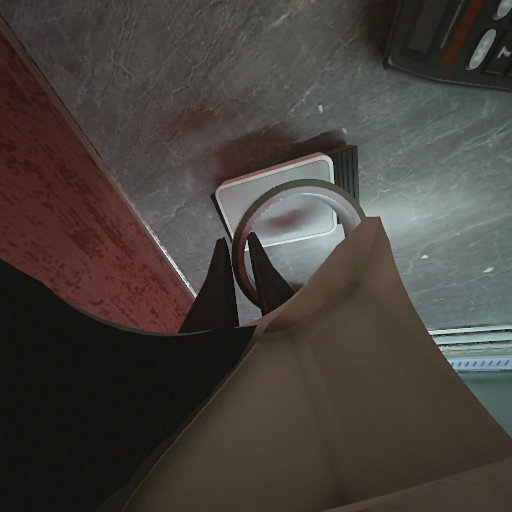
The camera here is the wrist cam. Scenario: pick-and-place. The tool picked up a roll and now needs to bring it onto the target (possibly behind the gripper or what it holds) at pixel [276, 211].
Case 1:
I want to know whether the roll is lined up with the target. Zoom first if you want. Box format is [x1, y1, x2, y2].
[180, 130, 420, 370]
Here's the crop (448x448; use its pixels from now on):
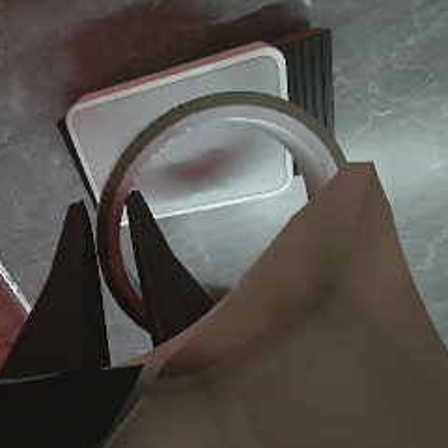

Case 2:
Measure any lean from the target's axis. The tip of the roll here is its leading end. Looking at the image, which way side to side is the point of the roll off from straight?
Left

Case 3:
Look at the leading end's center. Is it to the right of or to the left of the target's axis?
Right

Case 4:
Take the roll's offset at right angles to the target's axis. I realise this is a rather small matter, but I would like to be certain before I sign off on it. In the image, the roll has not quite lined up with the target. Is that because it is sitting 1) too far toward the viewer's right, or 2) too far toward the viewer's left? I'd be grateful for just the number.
1

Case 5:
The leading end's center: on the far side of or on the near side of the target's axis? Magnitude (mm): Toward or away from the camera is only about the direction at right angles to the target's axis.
13 mm to the far side

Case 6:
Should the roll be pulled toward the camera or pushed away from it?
pulled

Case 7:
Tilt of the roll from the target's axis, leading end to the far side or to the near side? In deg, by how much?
16 degrees to the far side
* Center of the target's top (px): [179, 151]
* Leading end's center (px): [215, 223]
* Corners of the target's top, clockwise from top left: [58, 108], [285, 38], [295, 192], [107, 229]
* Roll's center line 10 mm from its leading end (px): [224, 230]
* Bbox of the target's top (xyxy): [58, 38, 295, 229]
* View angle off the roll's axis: 24 degrees
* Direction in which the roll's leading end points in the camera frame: [-0.12, -0.28, 0.95]

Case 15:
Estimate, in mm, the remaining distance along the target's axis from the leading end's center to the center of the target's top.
Hard to tell from this far: probably 45 to 63 mm. A closer look would help.
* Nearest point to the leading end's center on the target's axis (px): [176, 195]
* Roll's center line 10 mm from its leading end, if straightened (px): [216, 238]
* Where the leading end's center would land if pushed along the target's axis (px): [209, 174]
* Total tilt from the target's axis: 22 degrees
